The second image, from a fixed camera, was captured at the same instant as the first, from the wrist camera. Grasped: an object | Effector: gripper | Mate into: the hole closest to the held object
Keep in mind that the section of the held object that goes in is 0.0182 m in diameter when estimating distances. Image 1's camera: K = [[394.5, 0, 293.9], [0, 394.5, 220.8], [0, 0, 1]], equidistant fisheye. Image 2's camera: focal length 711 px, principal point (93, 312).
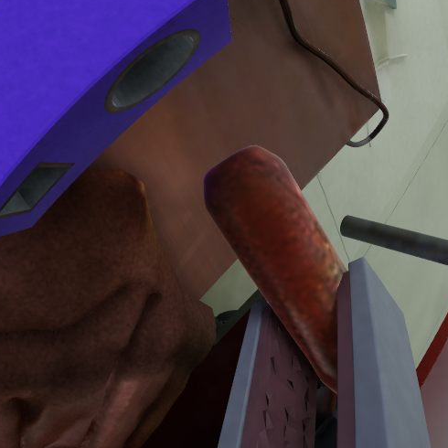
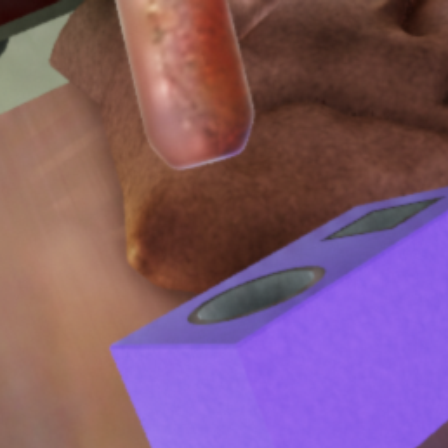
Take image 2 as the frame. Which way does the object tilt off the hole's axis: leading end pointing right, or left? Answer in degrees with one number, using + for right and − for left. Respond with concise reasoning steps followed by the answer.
Leading end at (208, 162)
20 mm back along its center line: (181, 43)
If it were straight, that would be at (164, 47)
The difference has a component of 16.8 px right
At about 6.24 px/mm, that's 16.8 / 6.24 = 2.7 mm
Its rear end leans asin(2.7 / 20) = 8° that way, so its leading end points left
Final answer: -8

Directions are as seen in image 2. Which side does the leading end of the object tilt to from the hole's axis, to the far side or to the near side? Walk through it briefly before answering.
If it were straight, the object would be seen about 88° from end-on
It's seen about 93° from end-on
Its rear end leans 93 - 88 = 5° to the far side, so its leading end points to the near side
Final answer: Near side

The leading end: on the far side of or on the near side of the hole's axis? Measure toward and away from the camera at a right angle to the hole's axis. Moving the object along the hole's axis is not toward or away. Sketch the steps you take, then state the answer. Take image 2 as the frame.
Image 2: leading end at (208, 162), hole at (254, 294)
Image 1: leading end at (228, 158), hole at (153, 72)
Let g be the gap along the axis, d the offset away from image 2's camera, and s the offset to the right in image 2
s ≈ 0.7 mm
In image 2 it looks 23.5 mm out along the axis: 0.97 g + 0.23 d = 23.5
In image 1 it looks 0.4 mm across the axis (right is positive): -0.63 d - 0.78 s = 0.4
Solving: g = 24.6 mm, d = -1.5 mm
Final answer: Near side
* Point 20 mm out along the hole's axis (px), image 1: (213, 143)
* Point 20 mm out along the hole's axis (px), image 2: (214, 188)
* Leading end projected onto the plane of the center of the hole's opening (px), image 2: (258, 294)
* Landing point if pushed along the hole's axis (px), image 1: (153, 69)

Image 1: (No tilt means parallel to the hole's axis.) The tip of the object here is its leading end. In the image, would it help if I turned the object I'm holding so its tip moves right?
No

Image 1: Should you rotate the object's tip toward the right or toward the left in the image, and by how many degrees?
Toward the left, 9°
